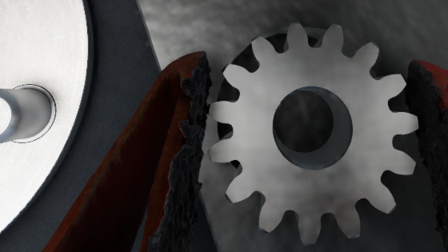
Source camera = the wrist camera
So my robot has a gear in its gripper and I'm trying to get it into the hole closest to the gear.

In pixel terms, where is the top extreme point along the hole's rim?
(301, 25)
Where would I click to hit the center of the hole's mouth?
(303, 111)
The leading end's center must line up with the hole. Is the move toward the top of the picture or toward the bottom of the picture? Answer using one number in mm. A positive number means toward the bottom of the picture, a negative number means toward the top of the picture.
-2.0
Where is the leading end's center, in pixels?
(303, 120)
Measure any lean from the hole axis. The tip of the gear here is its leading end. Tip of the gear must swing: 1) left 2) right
1
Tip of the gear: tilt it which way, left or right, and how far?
9.2° to the left
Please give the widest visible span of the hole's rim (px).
179 px
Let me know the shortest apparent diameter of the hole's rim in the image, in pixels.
167 px
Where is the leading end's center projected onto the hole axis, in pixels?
(309, 112)
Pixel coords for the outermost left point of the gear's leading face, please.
(219, 120)
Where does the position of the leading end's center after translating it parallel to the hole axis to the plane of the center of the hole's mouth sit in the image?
(296, 119)
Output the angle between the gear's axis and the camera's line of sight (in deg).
4.9°
